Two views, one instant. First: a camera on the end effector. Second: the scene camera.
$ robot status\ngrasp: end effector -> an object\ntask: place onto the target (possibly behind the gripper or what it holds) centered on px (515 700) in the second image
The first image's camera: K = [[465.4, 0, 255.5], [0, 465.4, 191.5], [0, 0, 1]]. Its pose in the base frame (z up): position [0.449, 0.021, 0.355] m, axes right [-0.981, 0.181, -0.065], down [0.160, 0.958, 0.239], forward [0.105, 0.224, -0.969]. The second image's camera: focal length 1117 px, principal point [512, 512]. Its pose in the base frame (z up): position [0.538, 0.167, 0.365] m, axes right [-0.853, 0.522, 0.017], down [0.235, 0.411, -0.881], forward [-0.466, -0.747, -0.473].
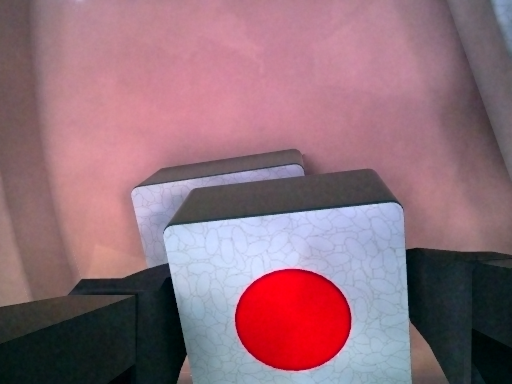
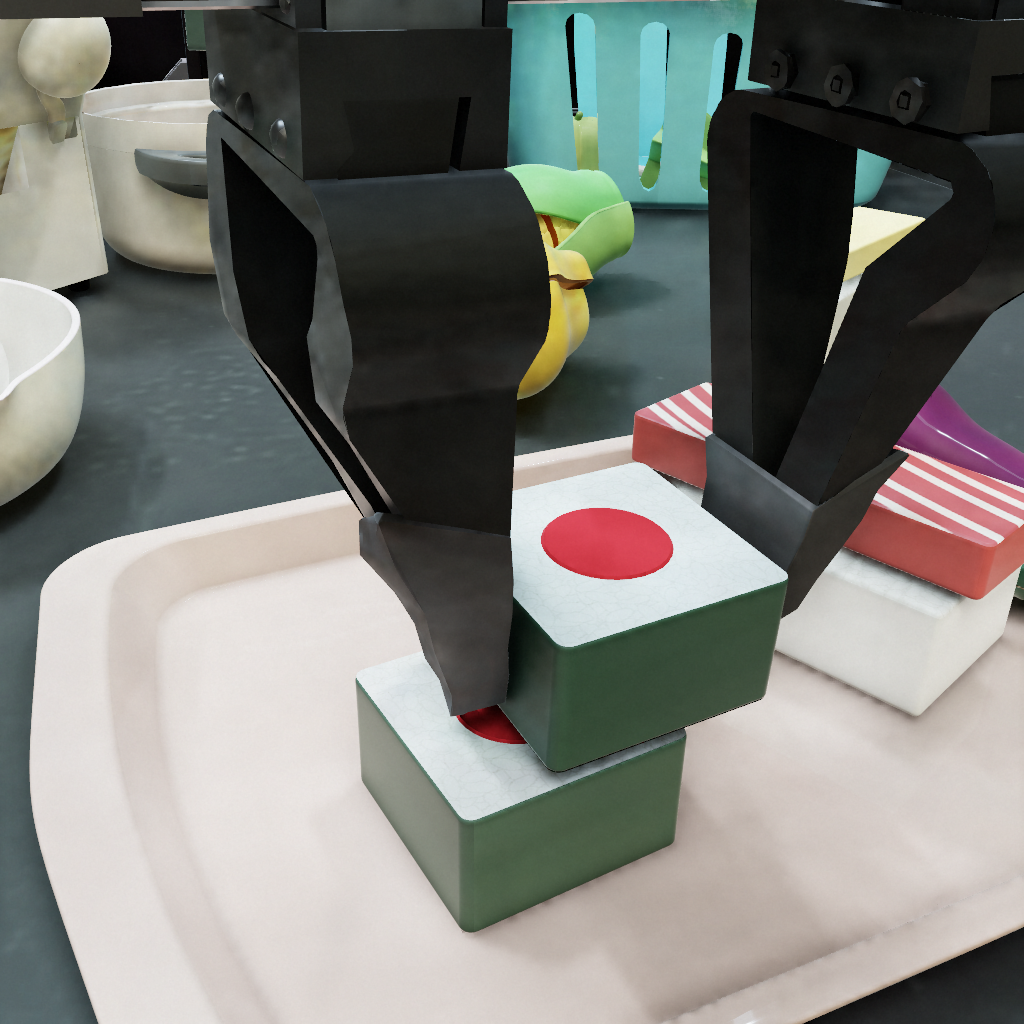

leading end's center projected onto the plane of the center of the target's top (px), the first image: [291, 258]
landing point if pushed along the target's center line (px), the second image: [594, 679]

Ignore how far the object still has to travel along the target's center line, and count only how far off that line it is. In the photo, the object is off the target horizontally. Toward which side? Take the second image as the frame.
The right side

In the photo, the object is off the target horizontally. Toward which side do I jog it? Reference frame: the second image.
The left side
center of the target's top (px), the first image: [229, 259]

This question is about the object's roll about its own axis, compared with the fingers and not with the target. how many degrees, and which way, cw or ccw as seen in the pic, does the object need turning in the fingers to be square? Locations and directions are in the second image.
2.3° cw

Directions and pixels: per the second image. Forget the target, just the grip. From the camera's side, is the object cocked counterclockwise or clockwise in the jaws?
counterclockwise
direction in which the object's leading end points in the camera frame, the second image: [-0.04, 0.86, 0.51]
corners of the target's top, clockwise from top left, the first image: [127, 187], [304, 161], [327, 328], [163, 346]
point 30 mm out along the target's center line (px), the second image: [520, 521]

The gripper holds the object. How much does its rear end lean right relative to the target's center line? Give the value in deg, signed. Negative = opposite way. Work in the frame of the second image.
+1.4

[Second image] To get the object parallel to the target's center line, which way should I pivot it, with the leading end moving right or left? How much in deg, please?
right, 1.4°
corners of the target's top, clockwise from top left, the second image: [349, 670], [555, 606], [694, 733], [464, 824]

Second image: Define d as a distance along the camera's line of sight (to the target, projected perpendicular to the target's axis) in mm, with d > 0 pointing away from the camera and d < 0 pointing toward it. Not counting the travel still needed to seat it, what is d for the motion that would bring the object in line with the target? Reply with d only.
-6

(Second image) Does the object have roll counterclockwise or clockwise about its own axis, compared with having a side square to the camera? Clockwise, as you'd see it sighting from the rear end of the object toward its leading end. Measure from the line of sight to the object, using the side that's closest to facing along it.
counterclockwise

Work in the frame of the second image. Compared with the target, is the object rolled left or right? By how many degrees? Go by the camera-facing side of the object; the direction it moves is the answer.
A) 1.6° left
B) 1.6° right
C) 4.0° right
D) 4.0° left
A

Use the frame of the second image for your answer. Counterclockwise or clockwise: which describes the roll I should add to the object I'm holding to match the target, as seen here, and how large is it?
Counterclockwise, 1.6°.
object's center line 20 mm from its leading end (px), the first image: [292, 317]
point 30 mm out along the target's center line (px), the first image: [205, 335]
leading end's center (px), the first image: [291, 264]
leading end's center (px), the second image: [595, 661]

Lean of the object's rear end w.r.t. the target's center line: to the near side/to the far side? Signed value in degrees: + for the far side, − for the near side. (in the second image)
-2.5

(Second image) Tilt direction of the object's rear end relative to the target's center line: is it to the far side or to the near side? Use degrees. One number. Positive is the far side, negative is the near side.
-2.5

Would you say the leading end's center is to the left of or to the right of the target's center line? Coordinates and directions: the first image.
right

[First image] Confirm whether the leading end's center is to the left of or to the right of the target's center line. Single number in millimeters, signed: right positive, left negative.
+13
